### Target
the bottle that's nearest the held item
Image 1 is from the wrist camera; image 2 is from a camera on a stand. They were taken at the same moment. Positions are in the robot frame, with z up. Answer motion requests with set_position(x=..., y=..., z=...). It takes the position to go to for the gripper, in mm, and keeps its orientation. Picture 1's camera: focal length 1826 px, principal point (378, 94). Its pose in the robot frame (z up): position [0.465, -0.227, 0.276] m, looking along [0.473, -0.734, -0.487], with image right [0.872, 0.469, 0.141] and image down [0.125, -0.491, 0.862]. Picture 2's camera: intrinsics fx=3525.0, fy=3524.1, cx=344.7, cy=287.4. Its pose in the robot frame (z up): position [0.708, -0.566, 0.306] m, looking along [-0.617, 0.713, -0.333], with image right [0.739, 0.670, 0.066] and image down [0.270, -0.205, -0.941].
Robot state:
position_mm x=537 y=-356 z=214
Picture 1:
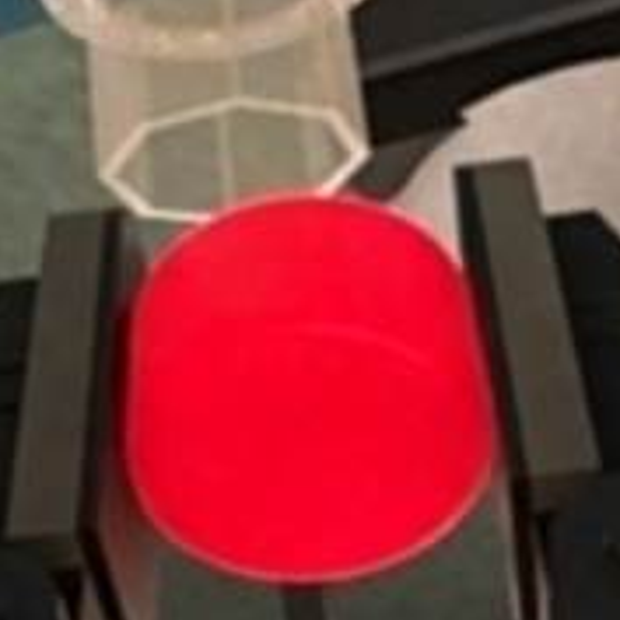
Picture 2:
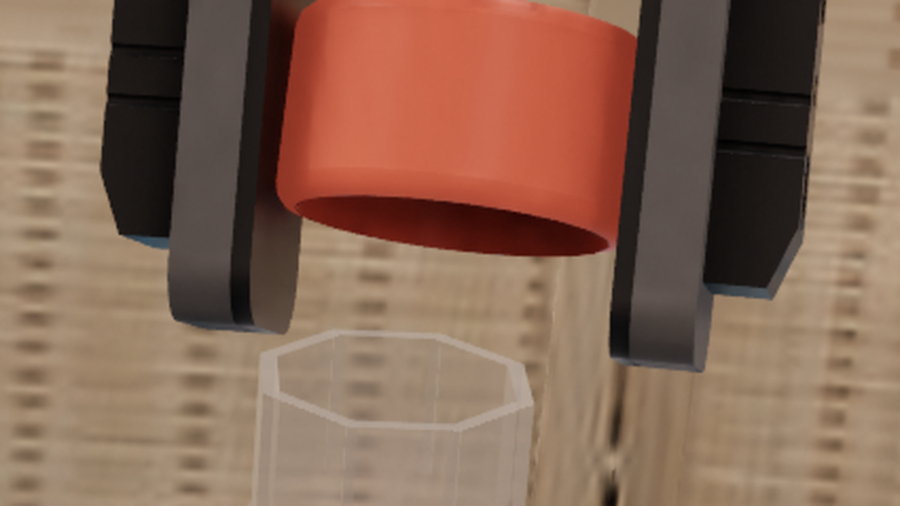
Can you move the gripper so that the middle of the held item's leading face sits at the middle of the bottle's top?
set_position(x=532, y=-356, z=199)
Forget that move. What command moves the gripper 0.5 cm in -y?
set_position(x=537, y=-361, z=214)
